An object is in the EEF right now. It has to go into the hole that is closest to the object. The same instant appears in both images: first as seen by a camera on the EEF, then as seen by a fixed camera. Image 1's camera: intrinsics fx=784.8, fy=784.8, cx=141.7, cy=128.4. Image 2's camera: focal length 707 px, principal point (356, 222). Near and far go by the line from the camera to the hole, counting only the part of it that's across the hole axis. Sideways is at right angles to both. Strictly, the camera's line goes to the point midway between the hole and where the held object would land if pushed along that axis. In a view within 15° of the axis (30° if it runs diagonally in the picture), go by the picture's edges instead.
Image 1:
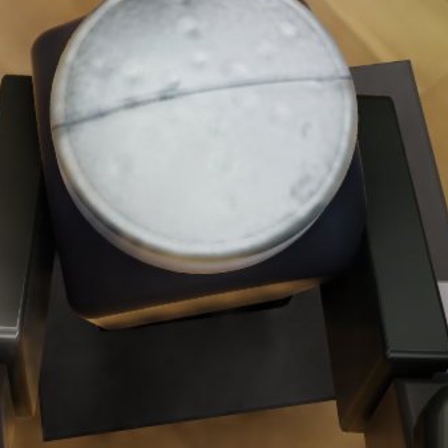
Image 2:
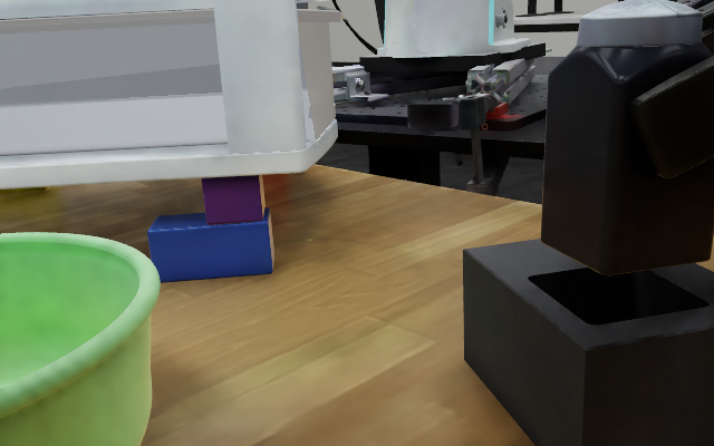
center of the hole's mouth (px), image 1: (178, 219)
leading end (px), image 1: (178, 215)
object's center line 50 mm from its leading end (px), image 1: (203, 147)
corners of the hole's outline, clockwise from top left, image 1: (69, 139), (259, 114), (295, 305), (91, 333)
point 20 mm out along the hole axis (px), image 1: (183, 198)
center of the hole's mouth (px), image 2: (613, 290)
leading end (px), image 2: (621, 250)
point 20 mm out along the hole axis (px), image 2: (616, 227)
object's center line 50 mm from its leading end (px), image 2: (632, 78)
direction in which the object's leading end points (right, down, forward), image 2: [0.04, 0.96, 0.27]
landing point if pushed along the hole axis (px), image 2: (619, 290)
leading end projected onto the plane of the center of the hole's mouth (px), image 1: (176, 227)
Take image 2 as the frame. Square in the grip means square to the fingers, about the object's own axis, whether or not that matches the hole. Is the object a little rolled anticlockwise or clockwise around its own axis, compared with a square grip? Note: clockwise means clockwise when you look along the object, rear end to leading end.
anticlockwise
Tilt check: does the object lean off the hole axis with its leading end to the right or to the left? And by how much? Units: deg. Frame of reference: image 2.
left, 0.5 degrees
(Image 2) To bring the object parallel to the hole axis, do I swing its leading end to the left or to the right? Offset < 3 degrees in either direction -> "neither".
neither
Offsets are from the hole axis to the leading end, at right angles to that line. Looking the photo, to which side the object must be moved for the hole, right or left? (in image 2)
Left
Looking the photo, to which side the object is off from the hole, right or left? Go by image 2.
Right
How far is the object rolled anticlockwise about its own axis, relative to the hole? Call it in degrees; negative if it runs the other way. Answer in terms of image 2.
2.6
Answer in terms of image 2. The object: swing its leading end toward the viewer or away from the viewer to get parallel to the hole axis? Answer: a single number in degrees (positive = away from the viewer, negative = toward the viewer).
1.5
